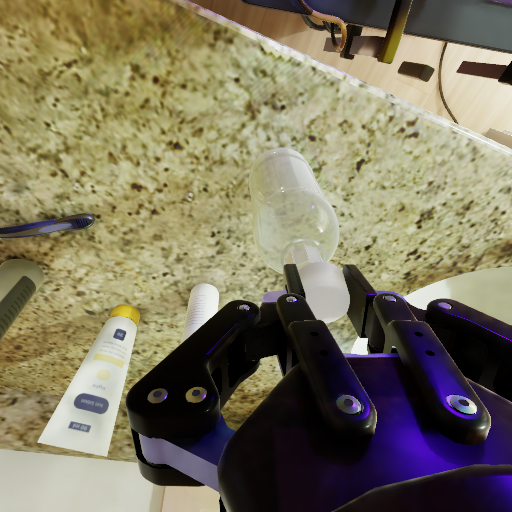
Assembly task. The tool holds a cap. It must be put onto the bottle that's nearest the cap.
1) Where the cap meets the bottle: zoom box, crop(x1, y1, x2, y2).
crop(260, 240, 360, 340)
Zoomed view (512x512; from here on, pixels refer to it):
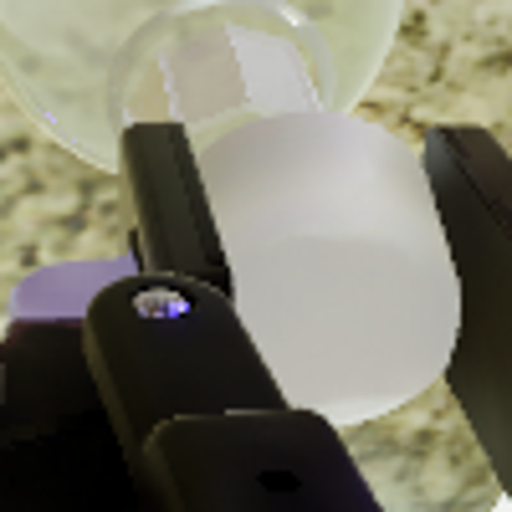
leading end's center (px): (297, 214)
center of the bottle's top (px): (246, 182)
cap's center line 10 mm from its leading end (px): (311, 278)
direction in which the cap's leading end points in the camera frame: [0.02, -0.58, 0.81]
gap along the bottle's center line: 10 mm
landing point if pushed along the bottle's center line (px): (279, 158)
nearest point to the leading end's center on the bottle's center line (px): (263, 239)

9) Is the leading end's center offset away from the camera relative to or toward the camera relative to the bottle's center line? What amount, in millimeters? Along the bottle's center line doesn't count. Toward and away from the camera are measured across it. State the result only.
2 mm toward

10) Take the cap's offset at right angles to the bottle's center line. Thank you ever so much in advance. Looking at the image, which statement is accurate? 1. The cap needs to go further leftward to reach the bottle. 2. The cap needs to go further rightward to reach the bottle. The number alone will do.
1

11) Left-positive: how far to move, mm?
4 mm
